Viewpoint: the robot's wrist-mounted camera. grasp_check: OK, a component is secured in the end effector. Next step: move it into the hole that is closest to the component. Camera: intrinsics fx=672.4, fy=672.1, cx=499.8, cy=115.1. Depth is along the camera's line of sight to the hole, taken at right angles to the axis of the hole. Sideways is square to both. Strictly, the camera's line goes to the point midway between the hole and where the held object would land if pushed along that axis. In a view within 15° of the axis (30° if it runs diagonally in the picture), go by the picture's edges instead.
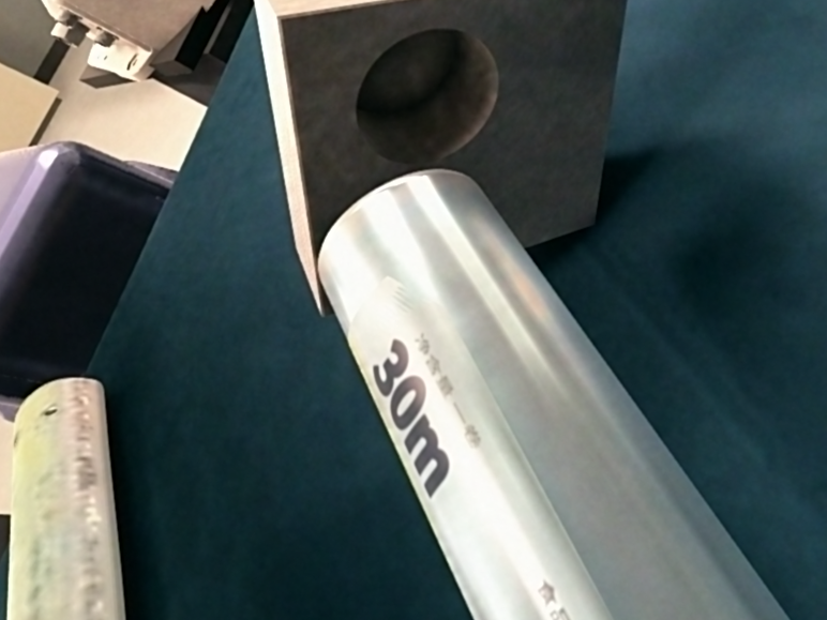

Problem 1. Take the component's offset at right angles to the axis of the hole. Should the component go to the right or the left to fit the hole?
It should go to the right.
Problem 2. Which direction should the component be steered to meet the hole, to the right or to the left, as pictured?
It should be steered to the right.
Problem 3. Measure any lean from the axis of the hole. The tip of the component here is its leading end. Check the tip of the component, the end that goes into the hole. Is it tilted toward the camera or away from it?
Toward the camera
